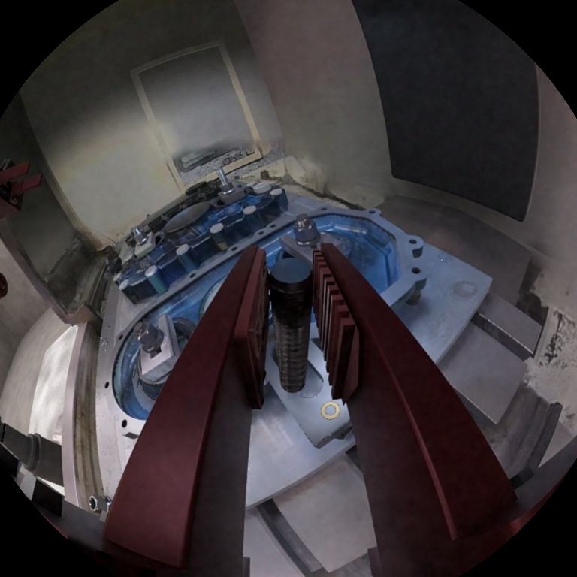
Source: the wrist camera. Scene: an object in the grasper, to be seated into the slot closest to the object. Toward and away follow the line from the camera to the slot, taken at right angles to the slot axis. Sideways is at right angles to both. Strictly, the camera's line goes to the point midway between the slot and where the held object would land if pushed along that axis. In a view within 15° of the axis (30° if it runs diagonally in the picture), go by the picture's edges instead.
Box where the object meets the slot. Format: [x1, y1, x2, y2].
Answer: [200, 300, 350, 450]
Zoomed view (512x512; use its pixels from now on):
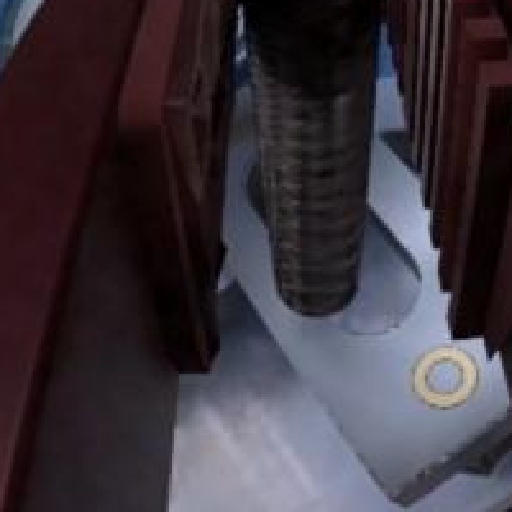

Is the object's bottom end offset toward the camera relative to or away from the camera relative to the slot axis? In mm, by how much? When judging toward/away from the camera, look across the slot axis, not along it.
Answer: toward, 11.7 mm

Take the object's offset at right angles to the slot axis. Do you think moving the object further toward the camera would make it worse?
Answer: Yes

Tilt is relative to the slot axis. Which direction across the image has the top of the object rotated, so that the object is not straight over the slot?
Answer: Right

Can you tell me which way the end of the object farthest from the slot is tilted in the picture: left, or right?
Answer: Right

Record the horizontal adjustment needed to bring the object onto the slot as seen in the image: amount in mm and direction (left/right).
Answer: 6.6 mm right
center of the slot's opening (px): [328, 230]
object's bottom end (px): [317, 279]
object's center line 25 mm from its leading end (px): [316, 214]
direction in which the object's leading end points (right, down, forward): [0.02, 0.73, 0.69]
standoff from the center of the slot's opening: 7.6 mm
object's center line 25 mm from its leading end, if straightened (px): [273, 217]
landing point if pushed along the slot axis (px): [327, 294]
